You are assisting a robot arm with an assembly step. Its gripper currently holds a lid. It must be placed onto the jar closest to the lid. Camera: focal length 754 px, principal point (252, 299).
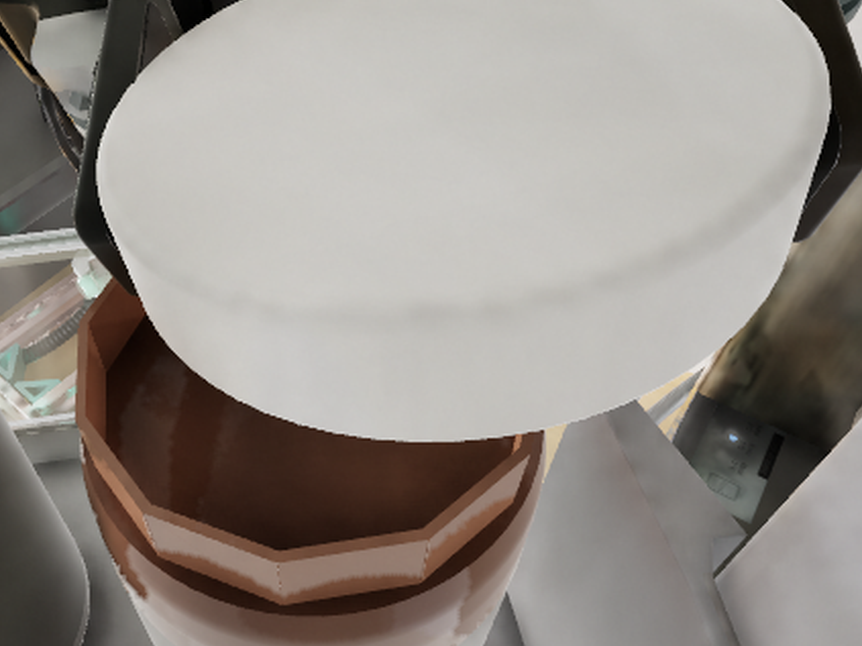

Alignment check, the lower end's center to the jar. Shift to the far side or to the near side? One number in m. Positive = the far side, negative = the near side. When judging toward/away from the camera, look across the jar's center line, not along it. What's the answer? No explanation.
-0.005

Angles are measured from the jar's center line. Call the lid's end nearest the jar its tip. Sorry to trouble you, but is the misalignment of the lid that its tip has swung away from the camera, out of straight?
No

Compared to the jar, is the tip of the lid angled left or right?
Right.

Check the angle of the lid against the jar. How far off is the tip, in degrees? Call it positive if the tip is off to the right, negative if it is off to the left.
+9°

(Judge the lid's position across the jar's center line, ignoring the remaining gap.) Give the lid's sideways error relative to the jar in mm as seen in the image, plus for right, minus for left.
+15 mm

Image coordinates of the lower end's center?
(427, 188)

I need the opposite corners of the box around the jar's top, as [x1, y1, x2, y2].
[74, 186, 547, 560]

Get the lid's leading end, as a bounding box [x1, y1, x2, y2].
[138, 38, 790, 443]

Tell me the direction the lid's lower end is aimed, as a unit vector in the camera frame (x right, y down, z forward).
[0.23, 0.70, 0.68]

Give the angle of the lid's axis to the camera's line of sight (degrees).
53°

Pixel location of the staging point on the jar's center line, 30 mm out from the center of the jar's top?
(296, 164)

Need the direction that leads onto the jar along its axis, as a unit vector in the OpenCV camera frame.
[0.08, 0.68, 0.73]

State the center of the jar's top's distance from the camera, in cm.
10.8 cm

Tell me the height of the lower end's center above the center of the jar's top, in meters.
0.023 m

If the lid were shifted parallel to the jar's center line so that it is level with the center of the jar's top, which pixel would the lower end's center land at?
(412, 313)

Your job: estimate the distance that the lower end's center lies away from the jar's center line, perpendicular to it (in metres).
0.016 m

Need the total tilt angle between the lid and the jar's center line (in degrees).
9°
